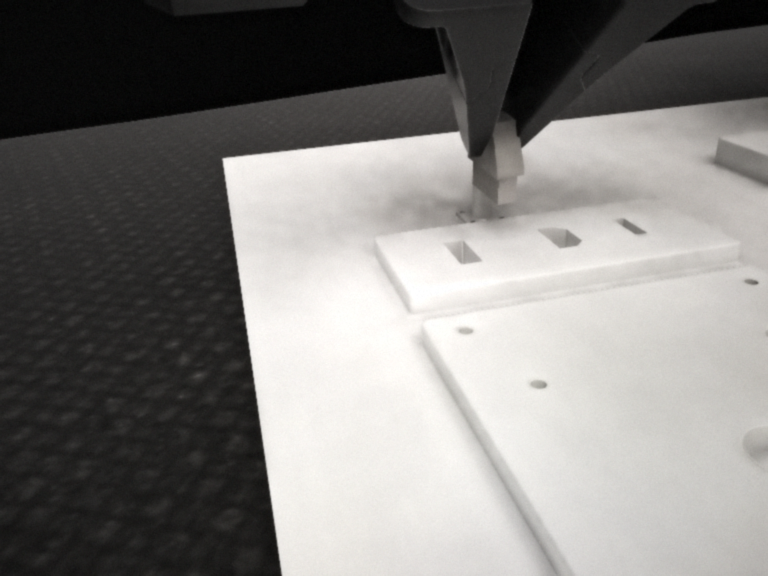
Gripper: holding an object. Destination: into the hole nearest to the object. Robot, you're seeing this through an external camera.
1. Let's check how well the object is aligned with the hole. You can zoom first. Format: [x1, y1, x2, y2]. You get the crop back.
[350, 100, 590, 340]
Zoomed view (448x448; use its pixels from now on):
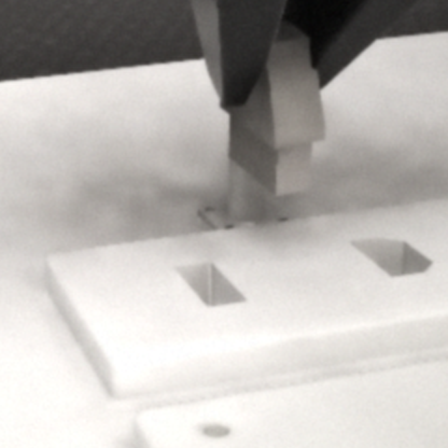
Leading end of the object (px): [267, 172]
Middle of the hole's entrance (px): [209, 282]
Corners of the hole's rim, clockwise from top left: [173, 265], [210, 260], [248, 300], [207, 306]
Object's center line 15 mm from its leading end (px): [271, 92]
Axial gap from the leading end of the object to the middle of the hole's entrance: 19.6 mm
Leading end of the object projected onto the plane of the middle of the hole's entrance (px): [265, 273]
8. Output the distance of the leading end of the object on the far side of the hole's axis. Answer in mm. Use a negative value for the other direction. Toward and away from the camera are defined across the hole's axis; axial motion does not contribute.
+4.3
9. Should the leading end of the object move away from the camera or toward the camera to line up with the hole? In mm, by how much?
4.3 mm toward
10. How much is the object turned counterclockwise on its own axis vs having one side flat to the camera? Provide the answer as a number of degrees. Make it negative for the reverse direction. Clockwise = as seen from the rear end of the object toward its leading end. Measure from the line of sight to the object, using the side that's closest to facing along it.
+29.0
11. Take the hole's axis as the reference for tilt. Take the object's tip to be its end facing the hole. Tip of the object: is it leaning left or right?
Left.
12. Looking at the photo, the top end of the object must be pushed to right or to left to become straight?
left
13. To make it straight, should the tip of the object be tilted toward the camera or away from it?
The tip should be tilted 5.3° toward the camera.
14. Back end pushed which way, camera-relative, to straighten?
Away from the camera.
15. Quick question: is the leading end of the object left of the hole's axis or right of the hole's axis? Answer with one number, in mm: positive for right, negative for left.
+10.2
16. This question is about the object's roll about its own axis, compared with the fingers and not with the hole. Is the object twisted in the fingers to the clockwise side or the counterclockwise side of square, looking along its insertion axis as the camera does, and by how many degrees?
the counterclockwise side, 7.0 degrees
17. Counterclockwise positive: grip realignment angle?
-7.0°
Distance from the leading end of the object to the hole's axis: 11.1 mm
